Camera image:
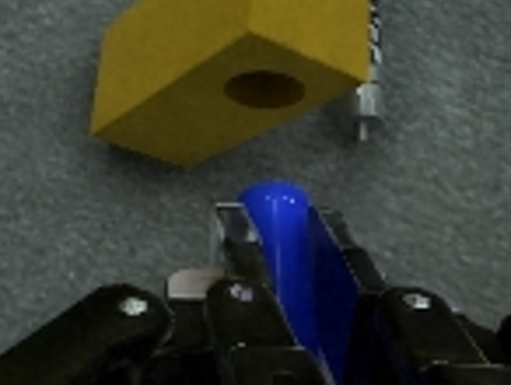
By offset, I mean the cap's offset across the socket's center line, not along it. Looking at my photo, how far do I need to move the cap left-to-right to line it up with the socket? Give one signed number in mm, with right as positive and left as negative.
-3.1 mm

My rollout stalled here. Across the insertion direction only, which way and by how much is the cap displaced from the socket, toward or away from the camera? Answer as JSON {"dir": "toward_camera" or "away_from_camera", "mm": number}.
{"dir": "away_from_camera", "mm": 7.1}

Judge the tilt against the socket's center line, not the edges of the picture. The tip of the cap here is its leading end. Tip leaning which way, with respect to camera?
Away from the camera.

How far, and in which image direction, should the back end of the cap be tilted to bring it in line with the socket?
6° to the left

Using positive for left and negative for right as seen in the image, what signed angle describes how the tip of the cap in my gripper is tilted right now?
6°
